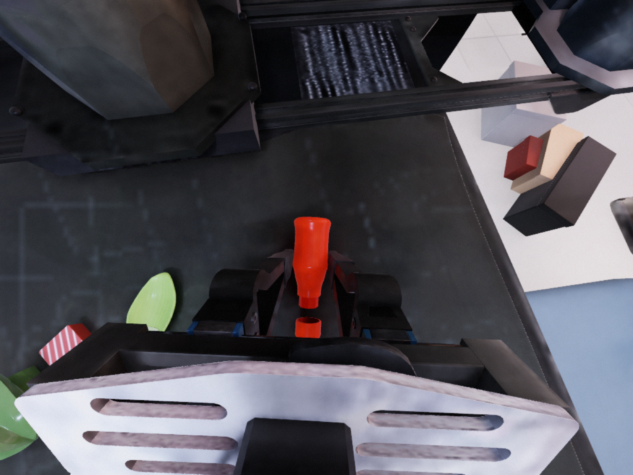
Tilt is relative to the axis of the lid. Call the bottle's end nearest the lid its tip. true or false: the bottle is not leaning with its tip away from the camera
false

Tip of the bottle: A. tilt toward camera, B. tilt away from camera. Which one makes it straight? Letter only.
A
